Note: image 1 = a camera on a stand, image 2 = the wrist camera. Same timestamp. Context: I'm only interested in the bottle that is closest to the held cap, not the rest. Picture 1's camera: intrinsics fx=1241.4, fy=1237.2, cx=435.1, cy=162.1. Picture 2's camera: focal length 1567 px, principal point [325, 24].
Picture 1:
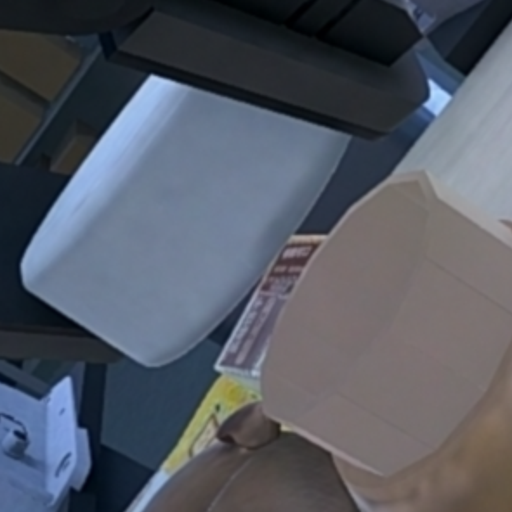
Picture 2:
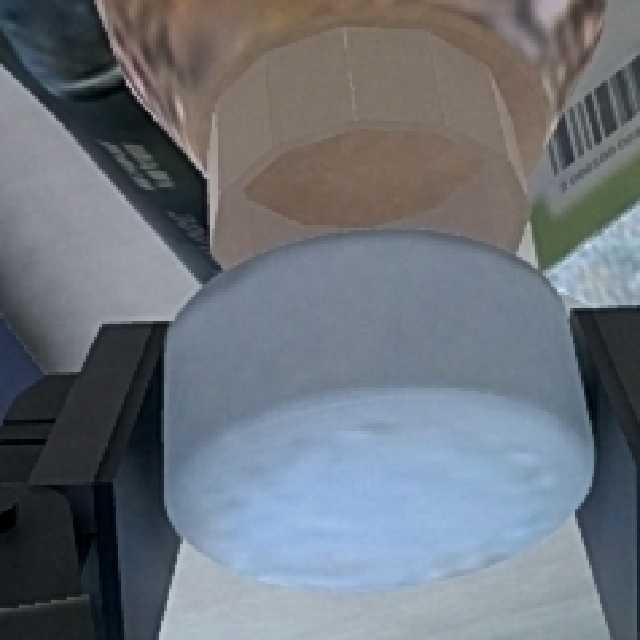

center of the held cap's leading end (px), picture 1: [254, 219]
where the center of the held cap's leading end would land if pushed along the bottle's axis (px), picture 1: [352, 281]
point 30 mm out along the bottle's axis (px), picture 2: [401, 487]
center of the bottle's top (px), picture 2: [371, 232]
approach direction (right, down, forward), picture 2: [-0.07, -0.66, 0.75]

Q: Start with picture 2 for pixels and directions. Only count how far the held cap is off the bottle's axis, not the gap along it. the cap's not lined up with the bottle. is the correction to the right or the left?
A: to the right

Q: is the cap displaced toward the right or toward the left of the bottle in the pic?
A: toward the left
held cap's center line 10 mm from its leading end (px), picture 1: [180, 165]

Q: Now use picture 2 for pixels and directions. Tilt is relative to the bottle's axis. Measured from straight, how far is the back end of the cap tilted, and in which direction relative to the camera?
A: 6°, away from the camera

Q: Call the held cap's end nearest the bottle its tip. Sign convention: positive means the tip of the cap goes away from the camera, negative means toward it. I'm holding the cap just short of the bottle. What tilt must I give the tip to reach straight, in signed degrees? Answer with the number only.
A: 6
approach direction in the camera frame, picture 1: [0.76, 0.53, 0.37]
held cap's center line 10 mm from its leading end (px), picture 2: [375, 435]
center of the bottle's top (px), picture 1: [343, 290]
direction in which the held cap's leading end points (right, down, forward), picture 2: [-0.07, -0.73, 0.68]
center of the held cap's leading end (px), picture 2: [365, 341]
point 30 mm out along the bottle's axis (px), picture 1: [119, 150]
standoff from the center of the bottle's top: 1.4 cm
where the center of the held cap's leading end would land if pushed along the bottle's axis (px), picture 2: [353, 233]
